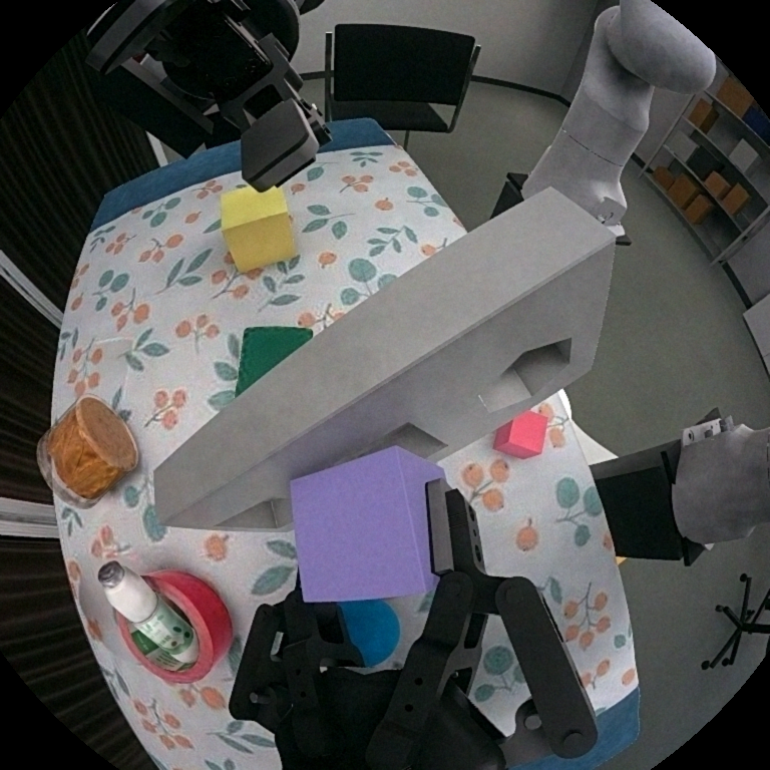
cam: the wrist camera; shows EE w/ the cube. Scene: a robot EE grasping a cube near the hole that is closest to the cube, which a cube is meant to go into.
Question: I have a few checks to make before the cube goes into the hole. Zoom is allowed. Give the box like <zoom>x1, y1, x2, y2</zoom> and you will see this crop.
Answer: <zoom>180, 360, 490, 670</zoom>
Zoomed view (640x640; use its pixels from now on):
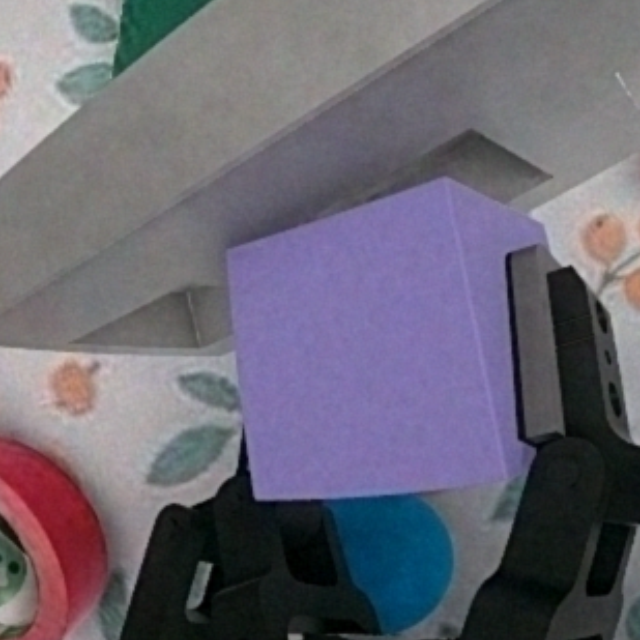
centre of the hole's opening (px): (419, 210)
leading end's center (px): (394, 238)
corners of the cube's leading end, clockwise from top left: (224, 249), (445, 174), (544, 222), (362, 278)
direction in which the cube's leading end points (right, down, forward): [-0.17, -0.84, 0.51]
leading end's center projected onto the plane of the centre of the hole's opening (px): (386, 215)
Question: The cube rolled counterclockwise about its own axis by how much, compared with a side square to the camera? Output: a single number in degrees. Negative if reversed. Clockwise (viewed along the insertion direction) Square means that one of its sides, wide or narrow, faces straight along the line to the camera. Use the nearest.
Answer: 29
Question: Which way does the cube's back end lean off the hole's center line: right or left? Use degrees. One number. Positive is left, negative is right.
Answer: 10
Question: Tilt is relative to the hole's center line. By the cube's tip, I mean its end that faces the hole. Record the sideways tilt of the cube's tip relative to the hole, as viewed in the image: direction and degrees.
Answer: Right, 10°
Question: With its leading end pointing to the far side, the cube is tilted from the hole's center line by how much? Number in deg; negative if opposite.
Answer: -1
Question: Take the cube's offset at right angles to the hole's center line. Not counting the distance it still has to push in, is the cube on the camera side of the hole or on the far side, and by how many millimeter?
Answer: On the camera side, 4.4 mm.
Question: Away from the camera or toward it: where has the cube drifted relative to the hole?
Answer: Toward it
